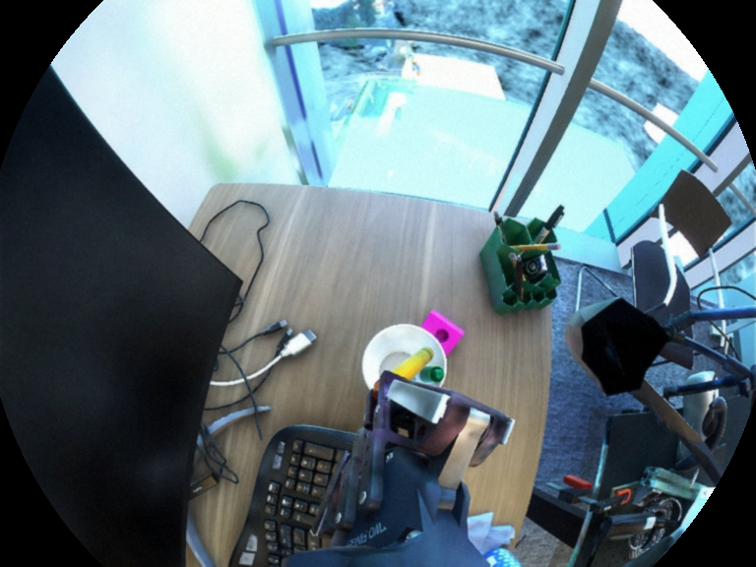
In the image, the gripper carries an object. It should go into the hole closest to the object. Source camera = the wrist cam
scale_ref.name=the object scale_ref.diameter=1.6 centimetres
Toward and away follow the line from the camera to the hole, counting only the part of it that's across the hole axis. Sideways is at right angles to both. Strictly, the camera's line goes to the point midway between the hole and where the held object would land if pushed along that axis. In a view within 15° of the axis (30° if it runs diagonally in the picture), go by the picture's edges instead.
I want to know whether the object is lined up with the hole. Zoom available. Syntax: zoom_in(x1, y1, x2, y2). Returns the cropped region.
zoom_in(400, 290, 500, 390)
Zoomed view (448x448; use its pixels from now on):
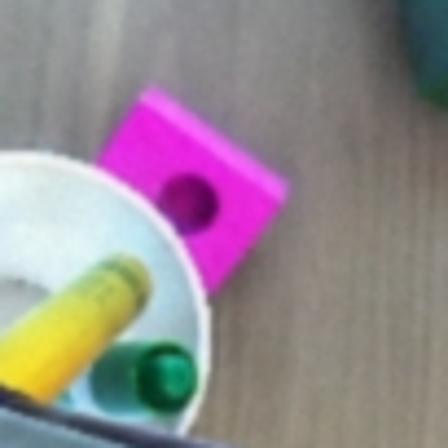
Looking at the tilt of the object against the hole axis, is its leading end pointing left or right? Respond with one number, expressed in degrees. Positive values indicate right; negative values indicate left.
6
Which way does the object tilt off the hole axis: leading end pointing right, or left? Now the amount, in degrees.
right, 6°
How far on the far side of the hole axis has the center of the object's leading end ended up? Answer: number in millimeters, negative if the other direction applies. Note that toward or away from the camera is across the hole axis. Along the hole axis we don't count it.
-3.0
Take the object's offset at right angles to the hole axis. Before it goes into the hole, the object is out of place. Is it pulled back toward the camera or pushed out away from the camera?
Pulled back
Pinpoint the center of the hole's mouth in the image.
[187, 204]
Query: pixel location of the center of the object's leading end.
[119, 287]
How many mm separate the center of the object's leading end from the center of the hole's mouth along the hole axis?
Can't tell exactly from this far: about 73 to 111 mm. A closer look would help.
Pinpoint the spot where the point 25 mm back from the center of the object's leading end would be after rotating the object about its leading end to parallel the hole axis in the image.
[95, 324]
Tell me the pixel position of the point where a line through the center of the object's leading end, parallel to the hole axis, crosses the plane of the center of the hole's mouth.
[181, 190]
